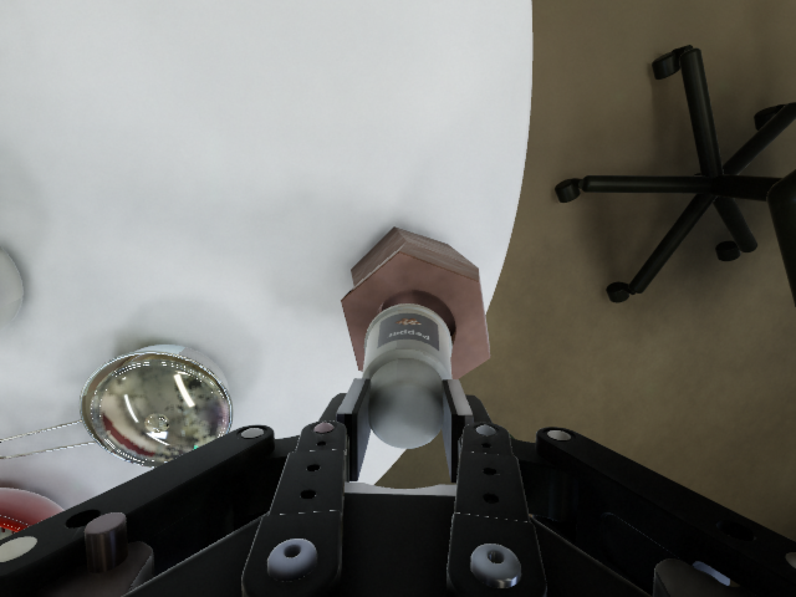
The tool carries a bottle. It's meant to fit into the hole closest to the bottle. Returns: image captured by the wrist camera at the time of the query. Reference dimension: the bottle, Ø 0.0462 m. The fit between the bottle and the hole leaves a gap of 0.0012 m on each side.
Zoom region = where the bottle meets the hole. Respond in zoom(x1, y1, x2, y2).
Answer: zoom(270, 200, 520, 450)
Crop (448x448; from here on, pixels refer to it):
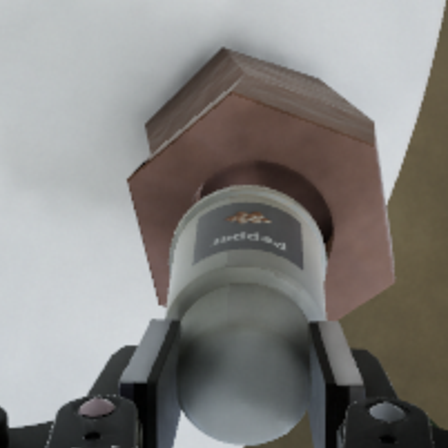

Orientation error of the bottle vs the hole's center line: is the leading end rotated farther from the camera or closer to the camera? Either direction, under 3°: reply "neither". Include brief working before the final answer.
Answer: Leading end at (247, 258)
50 mm back along its center line: (244, 339)
If it were straight, that would be at (214, 350)
The difference has a component of 19.4 px closer to the camera
At about 3.66 px/mm, that's 19.4 / 3.66 = 5.3 mm
Its rear end leans asin(5.3 / 50) = 6° that way, so its leading end points farther from the camera
Final answer: farther

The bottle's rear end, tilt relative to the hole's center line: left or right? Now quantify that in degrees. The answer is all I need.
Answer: right, 7°

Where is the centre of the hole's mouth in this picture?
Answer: (259, 231)

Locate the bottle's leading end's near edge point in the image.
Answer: (271, 187)

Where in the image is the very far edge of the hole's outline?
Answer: (237, 292)

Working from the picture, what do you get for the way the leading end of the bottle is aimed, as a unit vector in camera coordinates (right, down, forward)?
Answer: [0.04, -0.26, 0.96]

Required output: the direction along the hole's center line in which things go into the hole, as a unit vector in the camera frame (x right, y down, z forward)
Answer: [0.18, -0.32, 0.93]

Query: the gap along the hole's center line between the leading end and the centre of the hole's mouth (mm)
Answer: 21.9 mm

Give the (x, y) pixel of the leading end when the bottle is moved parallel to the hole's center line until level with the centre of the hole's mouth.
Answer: (257, 229)

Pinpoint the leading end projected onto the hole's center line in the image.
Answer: (249, 259)
